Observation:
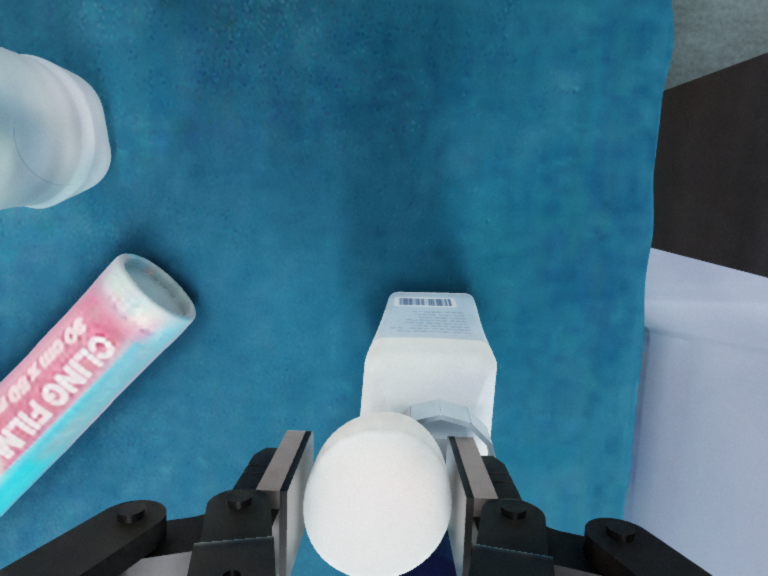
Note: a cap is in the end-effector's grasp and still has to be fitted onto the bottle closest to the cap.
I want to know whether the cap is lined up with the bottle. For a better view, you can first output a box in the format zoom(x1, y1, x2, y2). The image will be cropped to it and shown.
zoom(240, 236, 580, 576)
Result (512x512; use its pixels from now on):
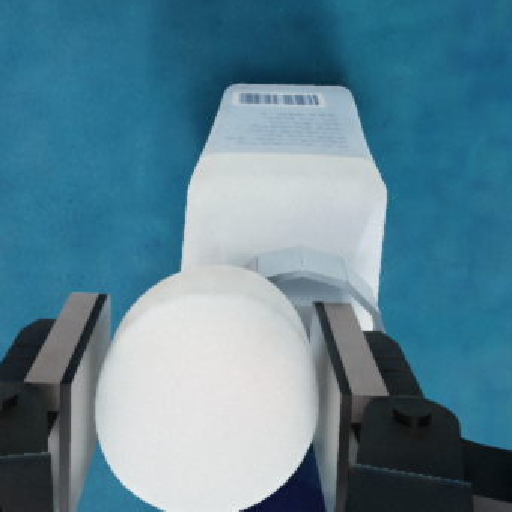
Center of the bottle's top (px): (298, 354)
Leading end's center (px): (209, 368)
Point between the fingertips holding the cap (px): (208, 363)
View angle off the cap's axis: 20 deg
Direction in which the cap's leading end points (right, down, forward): [0.02, -0.01, 1.00]
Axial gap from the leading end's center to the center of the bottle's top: 6 mm
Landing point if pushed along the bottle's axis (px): (211, 350)
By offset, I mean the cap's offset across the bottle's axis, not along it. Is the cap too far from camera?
No
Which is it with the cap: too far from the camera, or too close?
Too close to the camera, 1 mm.
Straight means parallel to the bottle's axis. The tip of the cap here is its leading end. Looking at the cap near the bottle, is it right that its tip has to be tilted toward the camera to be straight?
Yes
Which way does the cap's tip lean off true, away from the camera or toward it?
Away
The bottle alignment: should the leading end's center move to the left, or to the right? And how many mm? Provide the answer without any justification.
Right, 16 mm
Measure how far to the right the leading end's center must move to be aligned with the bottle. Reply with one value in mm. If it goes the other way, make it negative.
16
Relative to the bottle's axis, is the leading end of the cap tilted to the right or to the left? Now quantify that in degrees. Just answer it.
Left, 1 deg
